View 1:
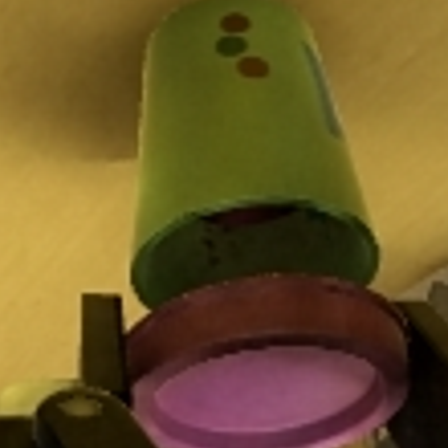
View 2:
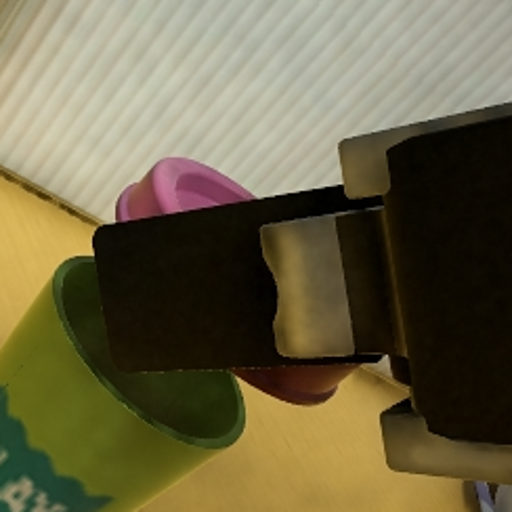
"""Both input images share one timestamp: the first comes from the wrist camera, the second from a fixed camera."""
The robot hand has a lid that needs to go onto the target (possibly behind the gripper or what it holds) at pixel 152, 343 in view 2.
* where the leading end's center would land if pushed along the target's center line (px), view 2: (161, 351)
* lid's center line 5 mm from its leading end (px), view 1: (265, 383)
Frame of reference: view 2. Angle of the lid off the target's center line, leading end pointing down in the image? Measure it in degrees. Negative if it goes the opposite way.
-1
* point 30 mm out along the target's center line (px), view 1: (270, 430)
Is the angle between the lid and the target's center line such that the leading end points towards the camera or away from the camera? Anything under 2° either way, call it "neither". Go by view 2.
neither
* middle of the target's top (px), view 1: (256, 274)
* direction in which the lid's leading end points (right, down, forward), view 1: [0.01, -0.77, 0.63]
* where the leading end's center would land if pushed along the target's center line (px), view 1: (254, 268)
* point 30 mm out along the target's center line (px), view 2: (266, 230)
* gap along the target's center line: 17.5 mm
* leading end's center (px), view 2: (225, 288)
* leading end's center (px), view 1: (262, 356)
